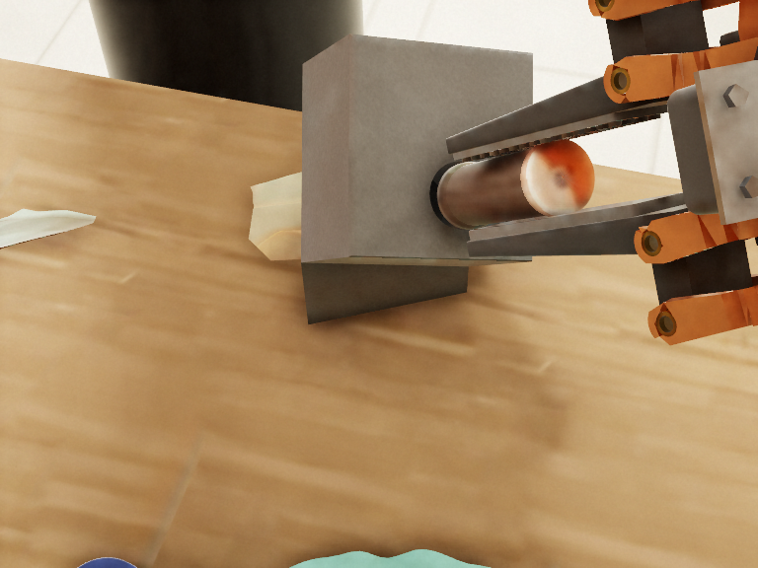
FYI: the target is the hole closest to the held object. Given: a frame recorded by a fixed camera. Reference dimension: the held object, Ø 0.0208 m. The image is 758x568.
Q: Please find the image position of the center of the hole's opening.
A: (460, 195)
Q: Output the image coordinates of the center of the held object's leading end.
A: (466, 196)
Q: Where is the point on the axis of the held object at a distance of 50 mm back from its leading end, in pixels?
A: (546, 180)
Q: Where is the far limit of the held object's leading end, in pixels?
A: (495, 190)
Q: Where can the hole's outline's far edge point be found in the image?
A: (490, 189)
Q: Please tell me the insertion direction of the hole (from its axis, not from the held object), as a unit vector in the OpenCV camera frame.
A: [-0.37, 0.02, 0.93]
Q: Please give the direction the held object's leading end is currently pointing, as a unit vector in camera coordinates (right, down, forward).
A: [-0.36, 0.01, 0.93]
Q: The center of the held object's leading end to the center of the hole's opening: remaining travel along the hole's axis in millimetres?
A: 6.5 mm
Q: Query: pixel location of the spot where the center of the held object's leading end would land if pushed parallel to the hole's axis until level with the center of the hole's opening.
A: (457, 198)
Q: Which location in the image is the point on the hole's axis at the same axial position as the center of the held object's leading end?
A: (469, 193)
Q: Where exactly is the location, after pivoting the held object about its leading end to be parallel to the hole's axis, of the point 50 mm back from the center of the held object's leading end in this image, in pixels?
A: (548, 179)
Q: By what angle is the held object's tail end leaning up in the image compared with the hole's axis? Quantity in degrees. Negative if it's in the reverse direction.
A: 0
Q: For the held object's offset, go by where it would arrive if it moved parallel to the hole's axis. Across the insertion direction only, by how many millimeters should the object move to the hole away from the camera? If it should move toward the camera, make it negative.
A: +1.4 mm
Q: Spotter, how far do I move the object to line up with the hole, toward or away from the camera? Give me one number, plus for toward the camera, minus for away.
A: -1.4 mm
